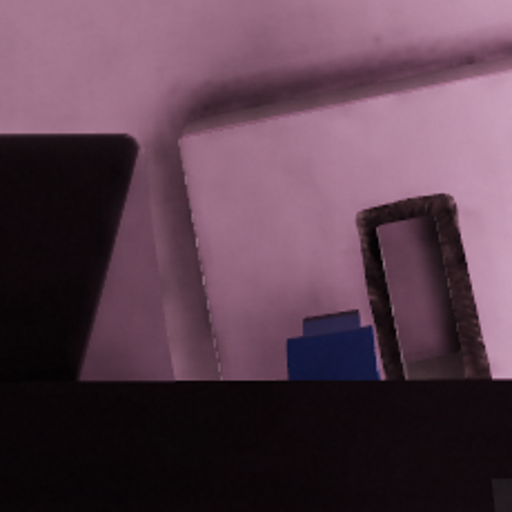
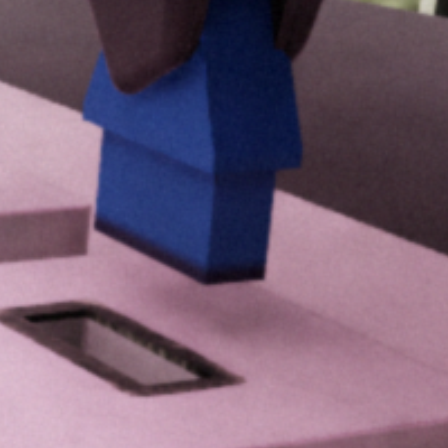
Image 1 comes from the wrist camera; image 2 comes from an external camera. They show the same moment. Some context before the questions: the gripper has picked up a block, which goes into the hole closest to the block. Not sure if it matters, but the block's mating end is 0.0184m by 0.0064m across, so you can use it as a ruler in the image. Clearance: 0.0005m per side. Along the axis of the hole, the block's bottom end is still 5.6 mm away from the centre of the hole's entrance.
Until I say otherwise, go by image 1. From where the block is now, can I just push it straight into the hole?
No. Twist the block 2.4° anticlockwise, as seen from its tail end. Shift the block 10 mm to the right and 8 mm toward the viewer. Then guide it straight in.
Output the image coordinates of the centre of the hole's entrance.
(422, 303)
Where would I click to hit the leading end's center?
(343, 398)
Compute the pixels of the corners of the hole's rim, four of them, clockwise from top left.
(374, 225), (436, 213), (469, 382), (407, 395)
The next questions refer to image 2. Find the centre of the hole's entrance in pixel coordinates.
(114, 345)
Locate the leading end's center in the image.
(176, 253)
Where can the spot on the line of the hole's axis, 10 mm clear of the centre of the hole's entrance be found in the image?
(125, 235)
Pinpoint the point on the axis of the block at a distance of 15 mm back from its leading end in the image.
(192, 92)
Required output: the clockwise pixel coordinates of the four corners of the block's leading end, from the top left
(93, 228), (150, 224), (265, 279), (204, 285)
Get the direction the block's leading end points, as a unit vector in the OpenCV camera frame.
[-0.05, 0.96, 0.27]
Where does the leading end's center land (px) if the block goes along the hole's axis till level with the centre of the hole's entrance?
(170, 312)
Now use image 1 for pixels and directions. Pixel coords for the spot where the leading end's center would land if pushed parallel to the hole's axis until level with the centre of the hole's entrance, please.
(343, 379)
